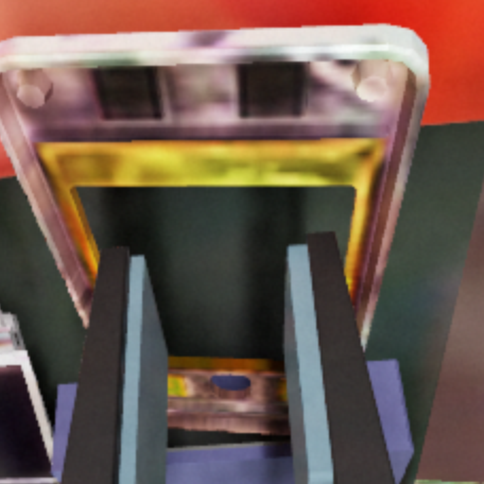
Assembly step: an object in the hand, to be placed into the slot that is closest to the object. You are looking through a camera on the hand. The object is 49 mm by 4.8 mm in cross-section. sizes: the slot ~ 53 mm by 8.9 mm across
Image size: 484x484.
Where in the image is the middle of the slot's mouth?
(225, 426)
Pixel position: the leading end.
(234, 423)
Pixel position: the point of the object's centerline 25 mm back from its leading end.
(228, 370)
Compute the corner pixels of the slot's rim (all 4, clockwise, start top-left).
(114, 417), (339, 401), (344, 437), (113, 451)
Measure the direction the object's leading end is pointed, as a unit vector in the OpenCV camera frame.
[0.11, 0.45, 0.89]
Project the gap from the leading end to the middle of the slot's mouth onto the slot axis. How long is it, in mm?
1 mm
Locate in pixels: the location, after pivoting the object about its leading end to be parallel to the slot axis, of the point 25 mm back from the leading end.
(225, 369)
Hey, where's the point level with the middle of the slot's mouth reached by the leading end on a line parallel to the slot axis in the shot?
(234, 425)
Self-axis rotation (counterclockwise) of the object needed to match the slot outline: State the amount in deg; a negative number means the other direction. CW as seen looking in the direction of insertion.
7
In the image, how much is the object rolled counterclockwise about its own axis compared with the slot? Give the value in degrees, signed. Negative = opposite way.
-7
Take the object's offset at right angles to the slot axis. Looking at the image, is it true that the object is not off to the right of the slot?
No
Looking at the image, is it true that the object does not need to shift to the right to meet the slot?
Yes
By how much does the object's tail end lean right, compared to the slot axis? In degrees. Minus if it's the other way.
1
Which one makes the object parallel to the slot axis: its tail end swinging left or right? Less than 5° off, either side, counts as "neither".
neither
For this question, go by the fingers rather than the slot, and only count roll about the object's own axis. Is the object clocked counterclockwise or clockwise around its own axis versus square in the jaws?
clockwise
